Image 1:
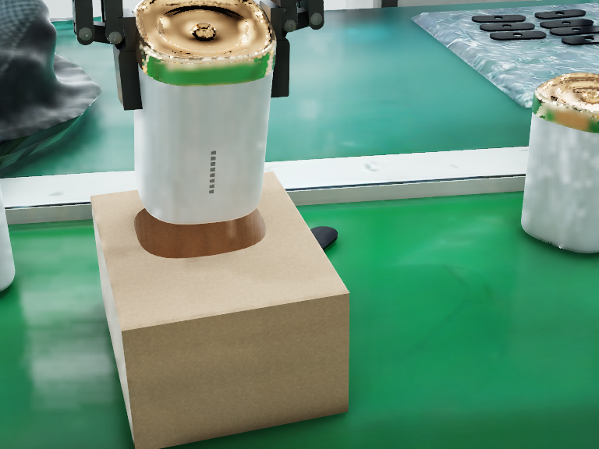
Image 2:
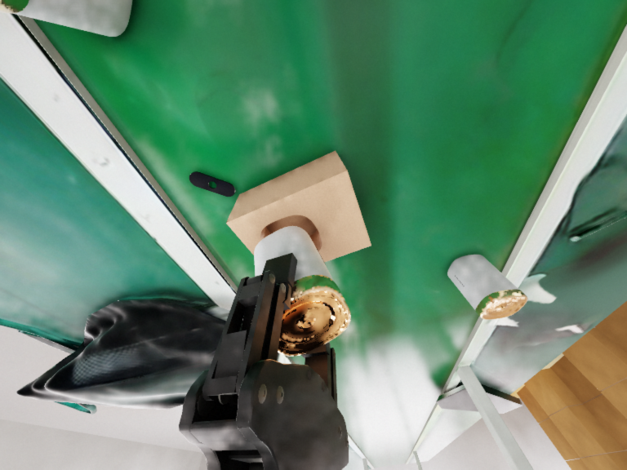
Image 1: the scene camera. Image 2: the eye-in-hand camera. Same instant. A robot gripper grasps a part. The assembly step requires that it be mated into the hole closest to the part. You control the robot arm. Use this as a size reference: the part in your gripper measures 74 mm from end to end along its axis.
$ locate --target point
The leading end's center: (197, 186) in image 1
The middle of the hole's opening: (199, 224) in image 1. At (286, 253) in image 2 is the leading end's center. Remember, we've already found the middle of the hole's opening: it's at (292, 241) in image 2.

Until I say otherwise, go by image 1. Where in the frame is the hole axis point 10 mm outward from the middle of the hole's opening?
(198, 202)
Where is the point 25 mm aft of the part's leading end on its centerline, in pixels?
(199, 135)
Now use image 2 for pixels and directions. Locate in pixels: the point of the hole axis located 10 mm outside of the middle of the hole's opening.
(292, 248)
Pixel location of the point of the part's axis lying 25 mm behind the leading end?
(292, 271)
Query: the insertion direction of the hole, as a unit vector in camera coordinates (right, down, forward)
[-0.08, -0.60, 0.79]
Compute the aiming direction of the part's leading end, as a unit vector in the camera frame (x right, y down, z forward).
[-0.27, -0.47, 0.84]
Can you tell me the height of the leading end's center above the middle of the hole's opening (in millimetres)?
15.0
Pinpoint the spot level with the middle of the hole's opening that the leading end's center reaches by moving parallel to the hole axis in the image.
(287, 242)
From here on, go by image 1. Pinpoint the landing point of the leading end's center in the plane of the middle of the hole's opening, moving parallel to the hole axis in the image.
(200, 219)
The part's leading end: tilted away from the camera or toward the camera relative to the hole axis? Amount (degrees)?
13° away
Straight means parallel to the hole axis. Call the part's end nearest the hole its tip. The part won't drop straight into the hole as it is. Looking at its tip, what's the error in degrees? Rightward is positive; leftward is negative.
-5°
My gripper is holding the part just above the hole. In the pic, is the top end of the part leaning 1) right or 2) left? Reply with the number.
1
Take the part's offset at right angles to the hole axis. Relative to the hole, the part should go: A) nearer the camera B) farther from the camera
A
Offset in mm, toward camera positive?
-4.8 mm
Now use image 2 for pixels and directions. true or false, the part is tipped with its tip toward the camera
false
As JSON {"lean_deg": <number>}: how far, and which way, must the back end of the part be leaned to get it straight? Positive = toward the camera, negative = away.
{"lean_deg": -9}
